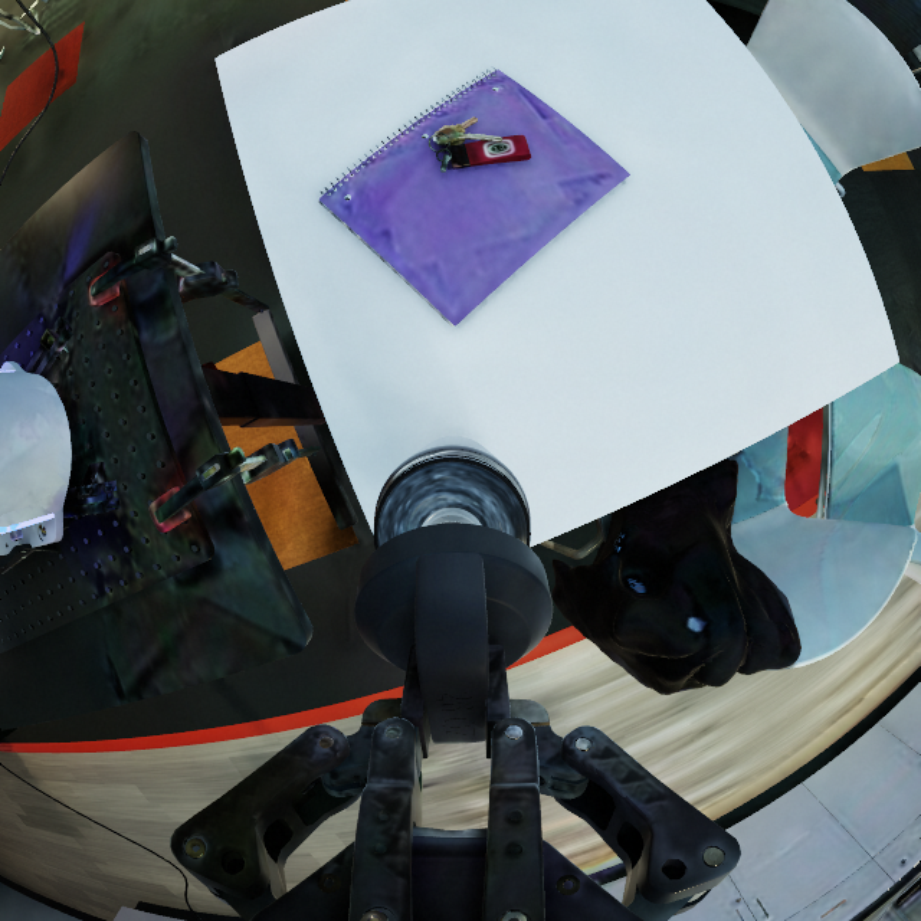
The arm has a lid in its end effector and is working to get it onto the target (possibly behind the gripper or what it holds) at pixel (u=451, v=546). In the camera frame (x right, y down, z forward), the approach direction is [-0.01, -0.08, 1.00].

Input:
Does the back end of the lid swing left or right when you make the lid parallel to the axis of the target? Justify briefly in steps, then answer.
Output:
Leading end at (453, 594)
50 mm back along its center line: (456, 705)
If it were straight, that would be at (451, 654)
The difference has a component of 6.4 px right
At about 3.23 px/mm, that's 6.4 / 3.23 = 2.0 mm
Its back end leans asin(2.0 / 50) = 2° that way, so its leading end points left
So: left

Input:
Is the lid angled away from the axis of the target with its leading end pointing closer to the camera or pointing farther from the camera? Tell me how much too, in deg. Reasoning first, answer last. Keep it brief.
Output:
If it were straight, the lid would be seen about 21° from end-on
It's seen about 49° from end-on
Its back end leans 49 - 21 = 28° farther from the camera, so its leading end points closer to the camera
So: 28° closer

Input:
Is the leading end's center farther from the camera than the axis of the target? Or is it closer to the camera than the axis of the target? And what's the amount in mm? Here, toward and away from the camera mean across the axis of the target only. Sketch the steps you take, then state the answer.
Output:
Leading end at (453, 594), target at (451, 546)
Gap along the axis ≈ 24.0 mm
Pushed straight on, it lands at (453, 575)
Its miss has a component of 28.1 px farther from the camera
Scale that way ≈ 2.13 px/mm
Offset = 28.1 / 2.13 = 13.2 mm
So: 13.2 mm farther
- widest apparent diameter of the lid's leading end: 189 px
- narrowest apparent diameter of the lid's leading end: 125 px
